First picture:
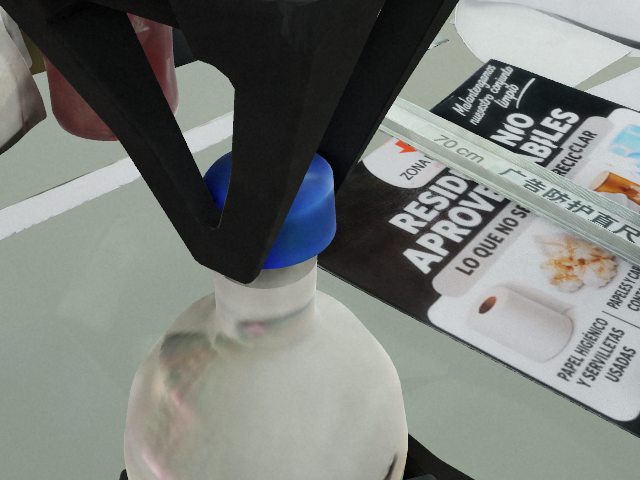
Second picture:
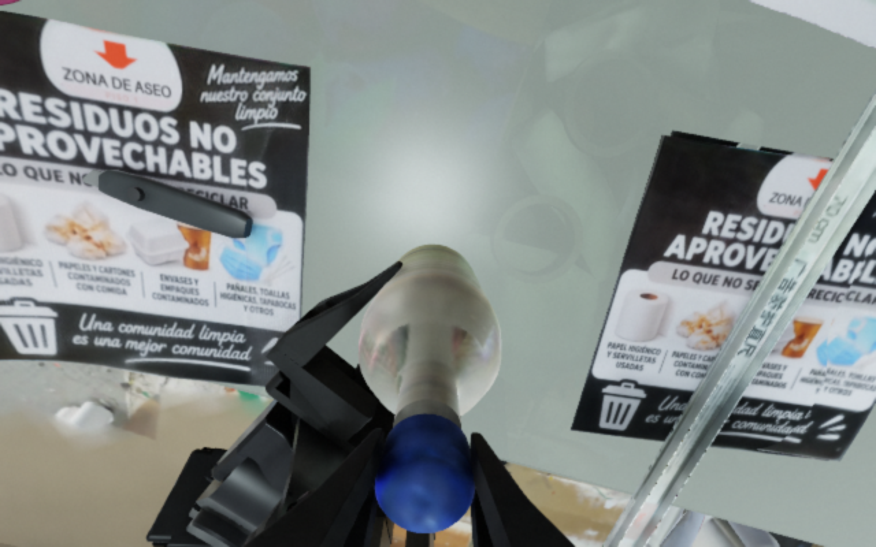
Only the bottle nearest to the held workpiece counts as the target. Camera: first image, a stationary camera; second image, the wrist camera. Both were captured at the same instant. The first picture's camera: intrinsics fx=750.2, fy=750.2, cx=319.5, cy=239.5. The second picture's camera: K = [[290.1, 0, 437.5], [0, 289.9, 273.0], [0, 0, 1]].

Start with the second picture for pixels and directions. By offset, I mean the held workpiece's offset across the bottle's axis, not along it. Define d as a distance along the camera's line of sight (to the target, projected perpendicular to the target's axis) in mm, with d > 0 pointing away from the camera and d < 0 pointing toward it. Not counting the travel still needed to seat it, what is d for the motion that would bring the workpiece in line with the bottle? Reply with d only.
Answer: -2.2
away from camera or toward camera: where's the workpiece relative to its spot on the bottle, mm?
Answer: away from camera, 2.2 mm
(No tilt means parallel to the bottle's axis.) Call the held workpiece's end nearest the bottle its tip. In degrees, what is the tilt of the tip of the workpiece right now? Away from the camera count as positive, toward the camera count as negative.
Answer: +6°
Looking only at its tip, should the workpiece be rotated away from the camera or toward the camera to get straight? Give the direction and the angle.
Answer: Toward the camera, 6°
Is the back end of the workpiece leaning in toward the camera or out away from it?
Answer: toward
